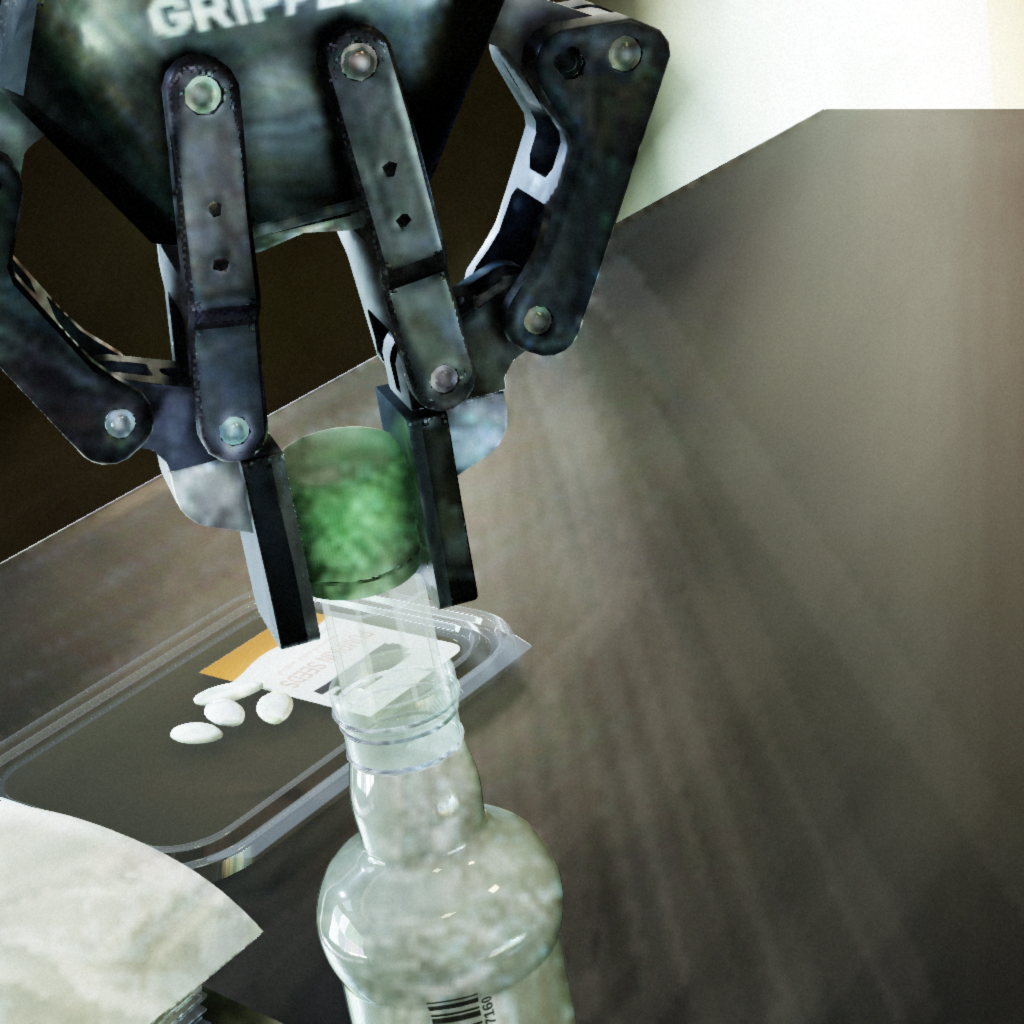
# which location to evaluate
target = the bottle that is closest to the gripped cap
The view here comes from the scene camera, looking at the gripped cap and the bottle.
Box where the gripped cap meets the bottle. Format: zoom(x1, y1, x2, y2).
zoom(230, 350, 530, 650)
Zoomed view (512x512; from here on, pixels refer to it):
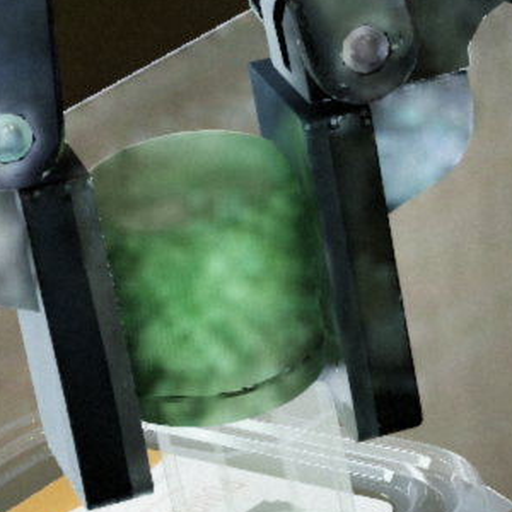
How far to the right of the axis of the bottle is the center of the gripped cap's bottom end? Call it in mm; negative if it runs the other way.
-2.0
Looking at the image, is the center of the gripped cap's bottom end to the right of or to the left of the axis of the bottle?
left
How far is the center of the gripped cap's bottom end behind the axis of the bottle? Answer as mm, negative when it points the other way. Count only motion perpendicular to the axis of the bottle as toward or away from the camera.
4.3
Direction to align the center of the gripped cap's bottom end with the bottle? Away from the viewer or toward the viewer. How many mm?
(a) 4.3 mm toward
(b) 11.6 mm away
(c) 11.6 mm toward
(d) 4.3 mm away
a
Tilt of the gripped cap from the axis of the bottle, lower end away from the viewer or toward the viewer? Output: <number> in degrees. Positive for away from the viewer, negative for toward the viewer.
8
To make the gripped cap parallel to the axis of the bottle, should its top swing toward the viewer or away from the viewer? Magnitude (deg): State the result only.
away, 8°
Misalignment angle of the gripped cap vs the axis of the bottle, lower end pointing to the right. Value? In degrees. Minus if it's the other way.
-2
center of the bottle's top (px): (244, 415)
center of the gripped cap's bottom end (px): (214, 365)
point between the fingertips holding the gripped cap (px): (234, 435)
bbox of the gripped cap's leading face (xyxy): [101, 306, 328, 428]
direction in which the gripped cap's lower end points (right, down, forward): [0.10, 0.86, 0.50]
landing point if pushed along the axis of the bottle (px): (223, 403)
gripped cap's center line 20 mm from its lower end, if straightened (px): (178, 196)
